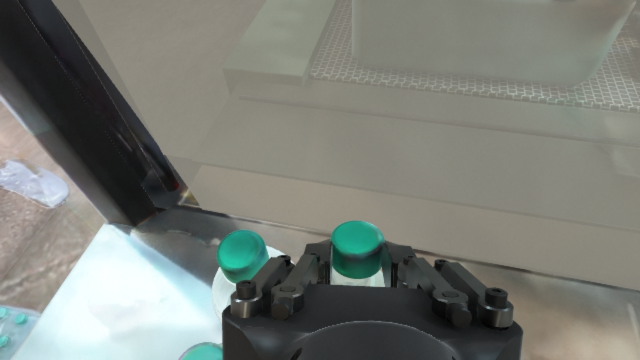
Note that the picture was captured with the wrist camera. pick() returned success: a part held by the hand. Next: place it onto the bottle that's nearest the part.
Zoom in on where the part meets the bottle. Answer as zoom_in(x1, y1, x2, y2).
zoom_in(310, 220, 410, 320)
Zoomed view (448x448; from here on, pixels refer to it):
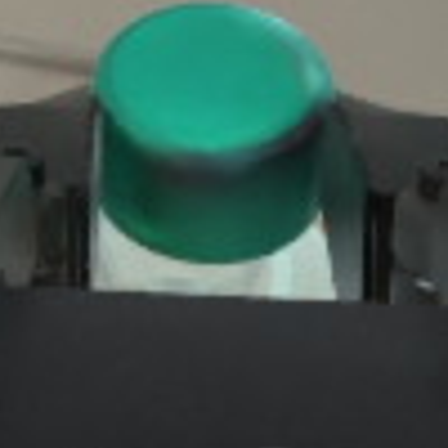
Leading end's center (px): (207, 174)
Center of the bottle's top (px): (176, 209)
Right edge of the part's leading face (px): (326, 180)
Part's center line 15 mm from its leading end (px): (212, 90)
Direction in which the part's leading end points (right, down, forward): [0.01, 0.81, 0.58]
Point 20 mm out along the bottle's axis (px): (177, 134)
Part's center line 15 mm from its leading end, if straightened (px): (209, 116)
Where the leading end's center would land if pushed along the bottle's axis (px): (206, 196)

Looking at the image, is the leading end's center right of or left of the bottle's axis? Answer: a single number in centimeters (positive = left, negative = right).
-0.4

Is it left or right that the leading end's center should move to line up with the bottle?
Left

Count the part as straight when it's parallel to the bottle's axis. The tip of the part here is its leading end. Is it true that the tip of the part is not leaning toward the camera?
No

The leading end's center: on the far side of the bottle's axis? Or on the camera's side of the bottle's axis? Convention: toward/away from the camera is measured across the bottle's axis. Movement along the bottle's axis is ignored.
Far side

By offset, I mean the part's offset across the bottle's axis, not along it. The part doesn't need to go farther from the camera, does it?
No, it doesn't.
